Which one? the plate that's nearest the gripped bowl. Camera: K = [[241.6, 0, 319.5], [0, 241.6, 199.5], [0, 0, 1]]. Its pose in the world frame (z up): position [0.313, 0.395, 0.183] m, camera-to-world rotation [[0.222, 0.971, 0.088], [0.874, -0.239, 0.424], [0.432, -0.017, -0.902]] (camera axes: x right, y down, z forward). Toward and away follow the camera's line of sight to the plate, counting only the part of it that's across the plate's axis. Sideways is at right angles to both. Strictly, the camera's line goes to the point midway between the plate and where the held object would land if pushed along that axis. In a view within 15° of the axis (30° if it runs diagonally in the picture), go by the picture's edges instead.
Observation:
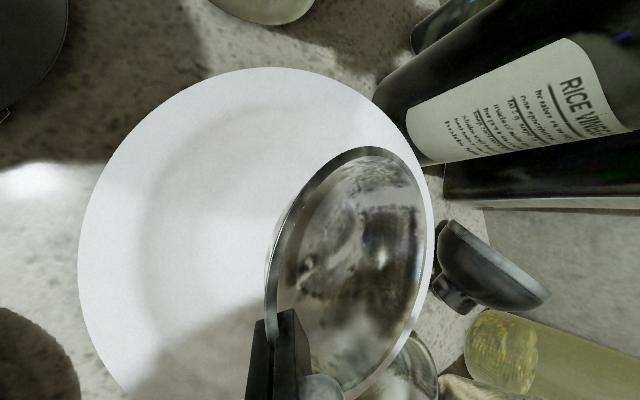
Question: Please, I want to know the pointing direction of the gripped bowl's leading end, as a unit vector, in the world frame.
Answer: [-0.17, -0.24, -0.96]
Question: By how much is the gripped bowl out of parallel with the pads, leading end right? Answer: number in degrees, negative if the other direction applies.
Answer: -36
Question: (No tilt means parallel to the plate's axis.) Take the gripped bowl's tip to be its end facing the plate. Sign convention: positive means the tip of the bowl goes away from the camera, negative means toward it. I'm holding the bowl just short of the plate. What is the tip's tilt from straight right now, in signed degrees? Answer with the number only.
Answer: -17
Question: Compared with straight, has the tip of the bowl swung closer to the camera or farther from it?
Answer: closer
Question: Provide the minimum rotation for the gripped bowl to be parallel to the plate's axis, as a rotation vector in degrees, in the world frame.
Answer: [14, -10, 0]
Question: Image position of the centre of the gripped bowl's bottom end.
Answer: [327, 251]
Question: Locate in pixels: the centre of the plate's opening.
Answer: [312, 246]
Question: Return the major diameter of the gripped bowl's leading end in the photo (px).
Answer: 133 px
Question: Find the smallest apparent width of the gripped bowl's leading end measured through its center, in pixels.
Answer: 92 px
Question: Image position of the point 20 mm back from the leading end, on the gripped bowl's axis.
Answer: [354, 261]
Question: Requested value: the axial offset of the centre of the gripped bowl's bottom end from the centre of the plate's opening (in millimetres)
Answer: 20.6 mm
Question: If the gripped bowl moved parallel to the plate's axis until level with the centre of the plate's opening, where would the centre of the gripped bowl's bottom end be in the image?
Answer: [313, 246]
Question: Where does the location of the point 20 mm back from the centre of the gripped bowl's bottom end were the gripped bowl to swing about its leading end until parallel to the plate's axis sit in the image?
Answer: [345, 258]
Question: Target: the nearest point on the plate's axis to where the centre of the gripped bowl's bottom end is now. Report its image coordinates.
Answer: [326, 251]
